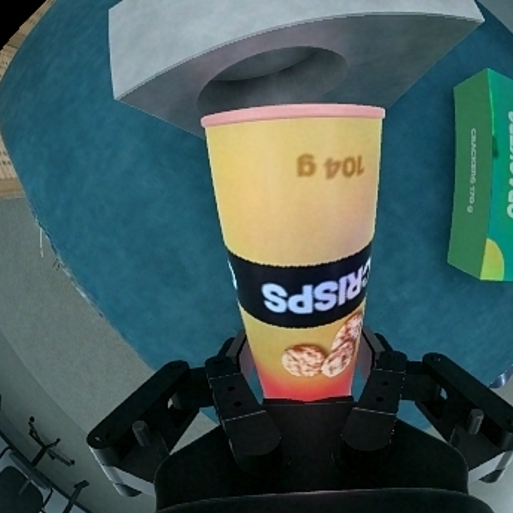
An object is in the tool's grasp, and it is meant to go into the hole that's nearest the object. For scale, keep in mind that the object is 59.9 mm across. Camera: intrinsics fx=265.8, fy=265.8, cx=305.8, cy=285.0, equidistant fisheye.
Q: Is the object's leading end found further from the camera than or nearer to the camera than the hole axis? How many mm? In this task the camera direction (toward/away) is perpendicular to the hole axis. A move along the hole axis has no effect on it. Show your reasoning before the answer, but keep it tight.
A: Leading end at (292, 107), hole at (273, 88)
Gap along the axis ≈ 17.8 mm
Pushed straight in, it lands at (279, 65)
Its miss has a component of 21.3 px nearer to the camera
Scale that way ≈ 1.07 px/mm
Offset = 21.3 / 1.07 = 19.9 mm
So: nearer, 19.9 mm

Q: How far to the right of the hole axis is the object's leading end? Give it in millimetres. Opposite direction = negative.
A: 4.6

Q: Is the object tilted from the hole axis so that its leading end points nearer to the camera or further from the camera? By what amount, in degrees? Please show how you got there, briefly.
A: If it were straight, the object would be seen about 71° from end-on
It's seen about 89° from end-on
Its rear end leans 89 - 71 = 18° further from the camera, so its leading end points nearer to the camera
So: nearer, 18°

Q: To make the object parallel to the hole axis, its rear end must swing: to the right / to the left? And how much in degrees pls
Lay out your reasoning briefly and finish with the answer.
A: Leading end at (292, 107)
50 mm back along its center line: (299, 237)
If it were straight, that would be at (332, 246)
The difference has a component of 31.1 px to the left
At about 2.71 px/mm, that's 31.1 / 2.71 = 11.5 mm
Its rear end leans asin(11.5 / 50) = 13° that way, so its leading end points to the right
So: right, 13°
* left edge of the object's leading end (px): (204, 117)
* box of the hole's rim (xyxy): [197, 46, 348, 119]
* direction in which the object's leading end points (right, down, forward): [-0.03, -0.80, -0.60]
